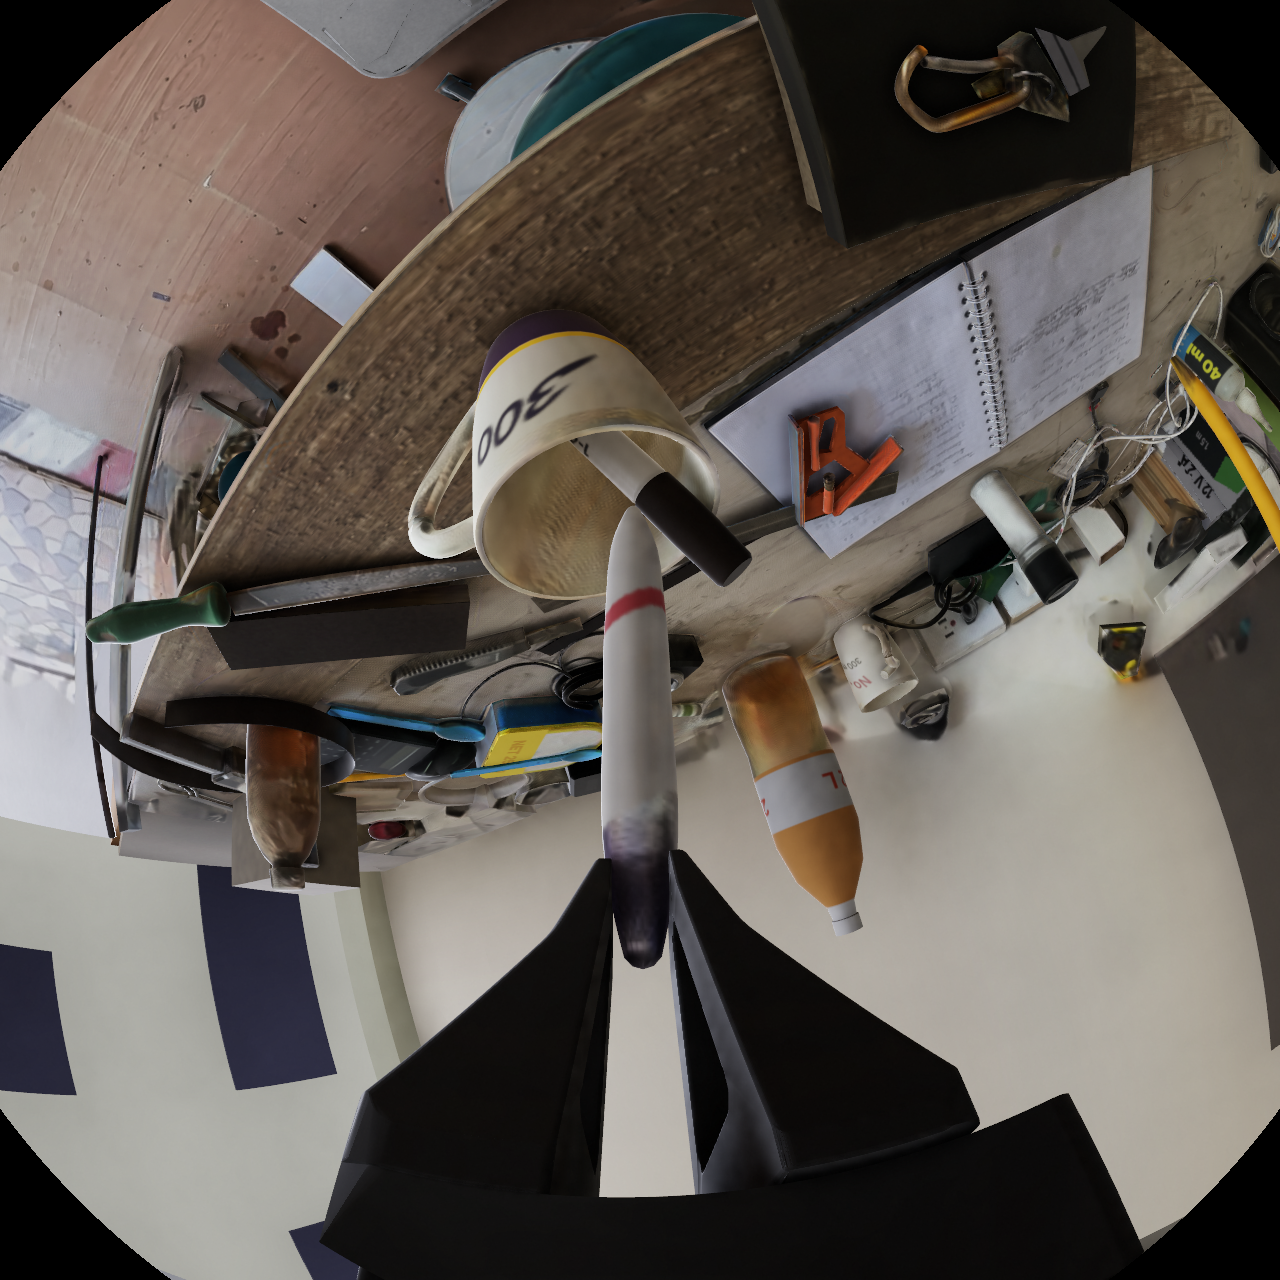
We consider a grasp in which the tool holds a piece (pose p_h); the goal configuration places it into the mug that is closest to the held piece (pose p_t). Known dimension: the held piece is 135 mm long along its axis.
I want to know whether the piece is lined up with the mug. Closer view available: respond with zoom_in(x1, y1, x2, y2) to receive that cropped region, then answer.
zoom_in(280, 210, 860, 790)
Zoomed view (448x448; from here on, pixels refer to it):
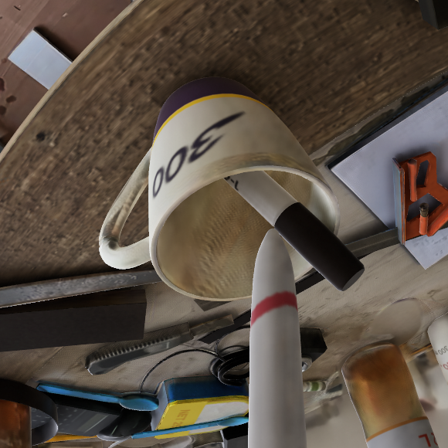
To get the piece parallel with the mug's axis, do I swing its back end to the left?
No
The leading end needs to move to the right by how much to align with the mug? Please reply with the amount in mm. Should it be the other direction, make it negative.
-12.1
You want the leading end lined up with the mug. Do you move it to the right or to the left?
Left
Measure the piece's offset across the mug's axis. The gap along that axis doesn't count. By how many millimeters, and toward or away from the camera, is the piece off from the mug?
4.1 mm toward the camera.
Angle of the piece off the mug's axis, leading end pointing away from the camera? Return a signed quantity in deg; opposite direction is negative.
11
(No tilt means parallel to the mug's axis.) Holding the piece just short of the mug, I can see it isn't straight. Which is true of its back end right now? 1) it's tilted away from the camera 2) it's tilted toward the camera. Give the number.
2
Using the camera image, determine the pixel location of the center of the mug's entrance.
(247,242)
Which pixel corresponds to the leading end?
(272,229)
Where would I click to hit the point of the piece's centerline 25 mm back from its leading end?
(273,270)
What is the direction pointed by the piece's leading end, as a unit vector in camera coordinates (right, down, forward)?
[-0.02, -0.80, 0.60]
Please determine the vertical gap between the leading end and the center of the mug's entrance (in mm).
1.4
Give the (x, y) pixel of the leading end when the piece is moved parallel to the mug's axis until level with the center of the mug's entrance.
(271,227)
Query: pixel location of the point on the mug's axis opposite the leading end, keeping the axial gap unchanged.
(248,244)
